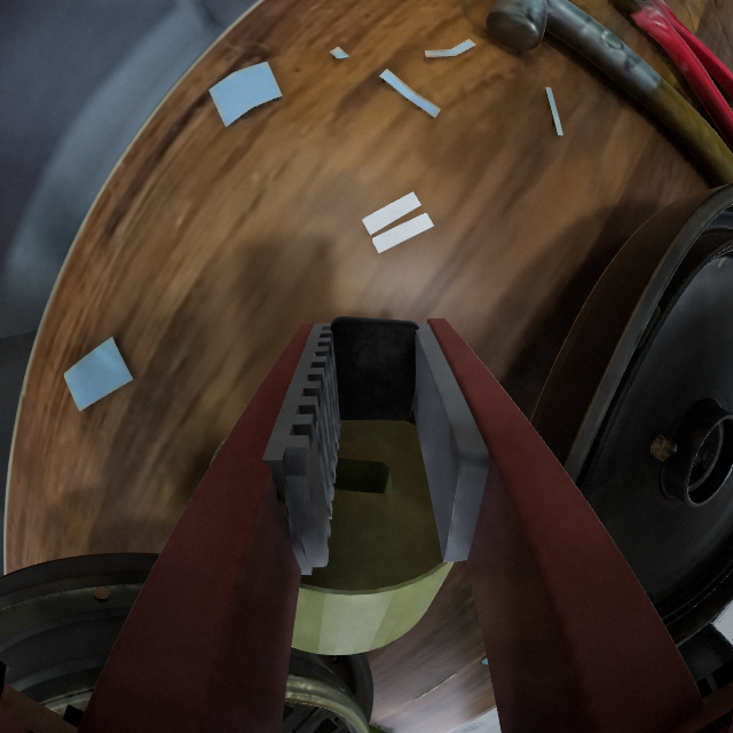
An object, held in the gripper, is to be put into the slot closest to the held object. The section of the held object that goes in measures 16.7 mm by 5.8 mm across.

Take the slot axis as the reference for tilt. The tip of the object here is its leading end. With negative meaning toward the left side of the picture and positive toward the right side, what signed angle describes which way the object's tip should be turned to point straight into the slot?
-6°
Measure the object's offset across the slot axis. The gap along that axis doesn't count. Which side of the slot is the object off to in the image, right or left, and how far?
Right, 4 mm
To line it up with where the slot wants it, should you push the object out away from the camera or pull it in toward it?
Pull in
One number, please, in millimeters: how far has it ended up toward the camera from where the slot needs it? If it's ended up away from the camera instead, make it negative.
-3 mm
